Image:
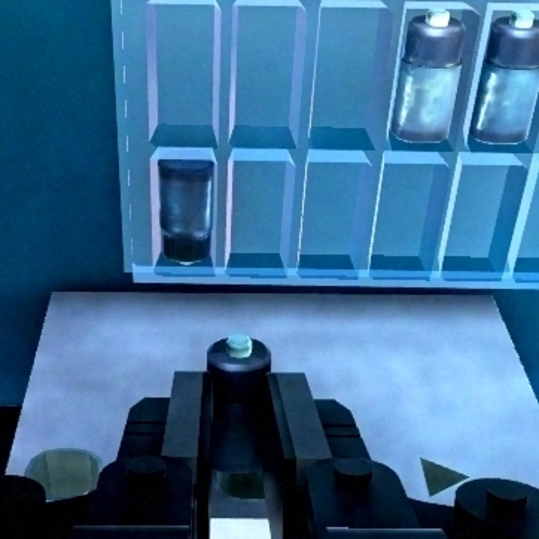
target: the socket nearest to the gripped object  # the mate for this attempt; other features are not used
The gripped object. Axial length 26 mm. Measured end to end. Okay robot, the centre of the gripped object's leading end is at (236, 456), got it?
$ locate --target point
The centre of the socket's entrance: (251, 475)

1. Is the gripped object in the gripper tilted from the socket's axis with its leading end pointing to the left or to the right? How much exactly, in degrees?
0°
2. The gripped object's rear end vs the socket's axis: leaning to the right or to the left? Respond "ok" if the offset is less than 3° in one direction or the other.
ok
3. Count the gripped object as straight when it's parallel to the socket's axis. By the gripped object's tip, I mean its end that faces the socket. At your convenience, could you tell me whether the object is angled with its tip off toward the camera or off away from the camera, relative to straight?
Toward
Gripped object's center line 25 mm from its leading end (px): (239, 346)
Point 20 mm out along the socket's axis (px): (255, 399)
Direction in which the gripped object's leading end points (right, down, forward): [-0.01, 0.87, 0.49]
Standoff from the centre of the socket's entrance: 7 mm
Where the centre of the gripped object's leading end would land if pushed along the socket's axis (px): (235, 481)
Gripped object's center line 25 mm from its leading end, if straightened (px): (239, 355)
